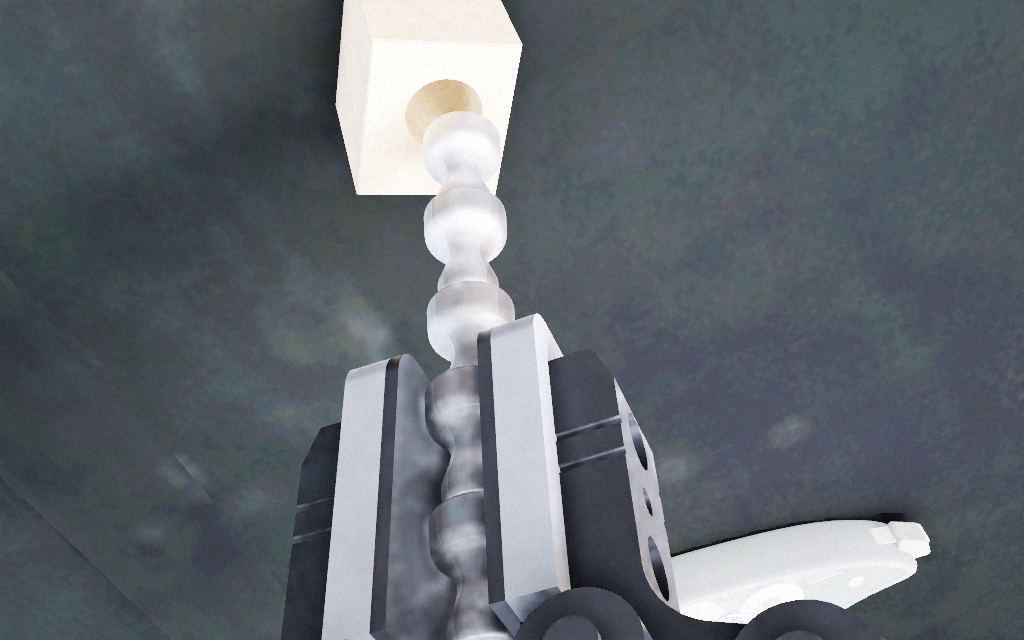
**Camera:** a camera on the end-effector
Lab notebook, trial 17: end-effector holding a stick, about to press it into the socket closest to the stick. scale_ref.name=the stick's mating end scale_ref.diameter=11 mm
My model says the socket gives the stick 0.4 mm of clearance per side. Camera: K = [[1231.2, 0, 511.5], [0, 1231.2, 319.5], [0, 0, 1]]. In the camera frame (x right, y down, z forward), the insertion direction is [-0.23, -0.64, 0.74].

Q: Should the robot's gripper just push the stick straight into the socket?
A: Not yet. Swing the stick's back end 11° right and 4° towards the camera, pivoting on its leading end. Move the stick 1.1 mm left and 1.3 mm away from the camera. Then slide it straight in.
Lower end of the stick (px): (461, 140)
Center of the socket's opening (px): (444, 114)
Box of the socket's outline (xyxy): [405, 79, 482, 148]
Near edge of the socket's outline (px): (432, 81)
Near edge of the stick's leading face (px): (450, 110)
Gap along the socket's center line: 9.9 mm
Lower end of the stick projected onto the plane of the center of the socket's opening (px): (448, 104)
